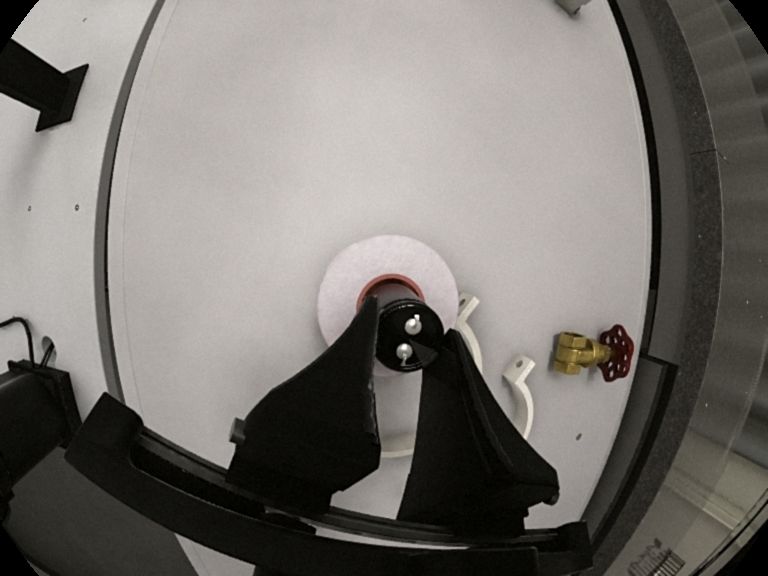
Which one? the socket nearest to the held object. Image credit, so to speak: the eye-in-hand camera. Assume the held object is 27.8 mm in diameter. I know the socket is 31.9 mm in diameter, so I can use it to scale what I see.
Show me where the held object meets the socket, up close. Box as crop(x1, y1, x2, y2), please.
crop(310, 230, 440, 360)
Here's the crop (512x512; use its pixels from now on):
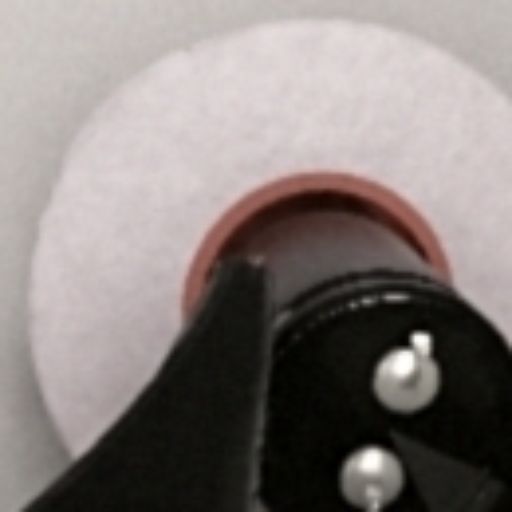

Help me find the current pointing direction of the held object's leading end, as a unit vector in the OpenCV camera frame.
[-0.12, -0.17, 0.98]

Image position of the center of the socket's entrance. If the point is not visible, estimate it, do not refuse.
(321, 311)

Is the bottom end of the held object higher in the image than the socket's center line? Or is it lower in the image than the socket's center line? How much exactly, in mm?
lower, 0.1 mm

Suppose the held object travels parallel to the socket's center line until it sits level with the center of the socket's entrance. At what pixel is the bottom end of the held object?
(317, 311)

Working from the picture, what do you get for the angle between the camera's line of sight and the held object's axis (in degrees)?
16 degrees

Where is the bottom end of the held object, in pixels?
(323, 317)

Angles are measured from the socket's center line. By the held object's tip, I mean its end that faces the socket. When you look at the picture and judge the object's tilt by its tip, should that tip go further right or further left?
The tip should go further left.

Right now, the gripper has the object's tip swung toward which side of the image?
Right

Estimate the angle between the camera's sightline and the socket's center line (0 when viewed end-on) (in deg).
16 degrees

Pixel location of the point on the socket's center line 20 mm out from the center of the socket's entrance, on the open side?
(356, 342)

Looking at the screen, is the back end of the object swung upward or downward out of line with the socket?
downward

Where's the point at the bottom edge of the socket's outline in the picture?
(320, 428)

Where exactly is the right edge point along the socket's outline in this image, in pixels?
(438, 306)

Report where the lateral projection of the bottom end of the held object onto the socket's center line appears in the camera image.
(327, 316)
